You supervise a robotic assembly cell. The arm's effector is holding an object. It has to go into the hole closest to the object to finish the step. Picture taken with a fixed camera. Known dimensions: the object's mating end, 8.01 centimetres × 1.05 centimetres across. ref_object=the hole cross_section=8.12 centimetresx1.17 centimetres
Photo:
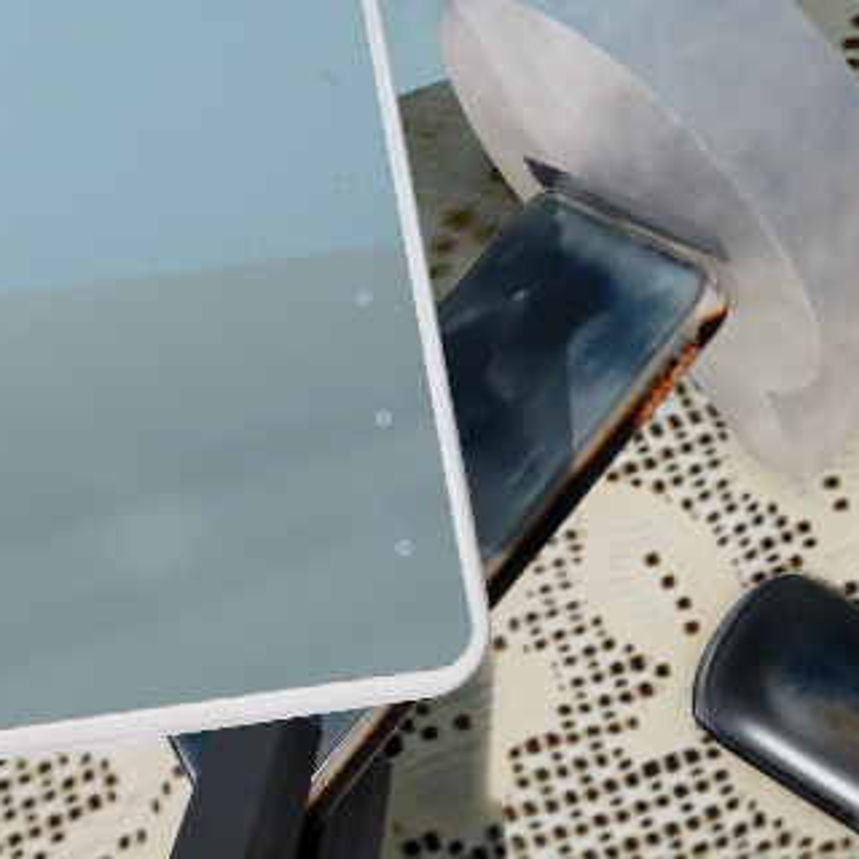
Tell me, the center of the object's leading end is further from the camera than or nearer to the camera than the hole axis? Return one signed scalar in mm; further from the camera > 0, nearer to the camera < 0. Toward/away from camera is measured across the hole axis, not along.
-7
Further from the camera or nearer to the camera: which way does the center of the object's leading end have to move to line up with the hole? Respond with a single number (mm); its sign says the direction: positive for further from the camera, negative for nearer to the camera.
7
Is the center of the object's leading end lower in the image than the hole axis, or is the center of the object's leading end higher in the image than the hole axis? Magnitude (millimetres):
8 mm lower
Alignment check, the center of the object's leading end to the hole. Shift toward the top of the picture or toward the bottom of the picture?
up
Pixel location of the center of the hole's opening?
x=619, y=206
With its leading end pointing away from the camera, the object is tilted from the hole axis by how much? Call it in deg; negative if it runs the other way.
-10
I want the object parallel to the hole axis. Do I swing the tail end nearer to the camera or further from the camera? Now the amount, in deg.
10° nearer
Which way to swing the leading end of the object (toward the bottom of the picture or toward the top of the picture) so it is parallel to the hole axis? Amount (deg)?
7° down
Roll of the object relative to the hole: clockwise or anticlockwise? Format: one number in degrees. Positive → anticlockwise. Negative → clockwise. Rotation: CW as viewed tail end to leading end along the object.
0
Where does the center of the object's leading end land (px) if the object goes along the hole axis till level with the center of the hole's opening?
x=648, y=222
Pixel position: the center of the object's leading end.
x=638, y=232
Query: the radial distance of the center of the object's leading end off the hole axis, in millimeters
11
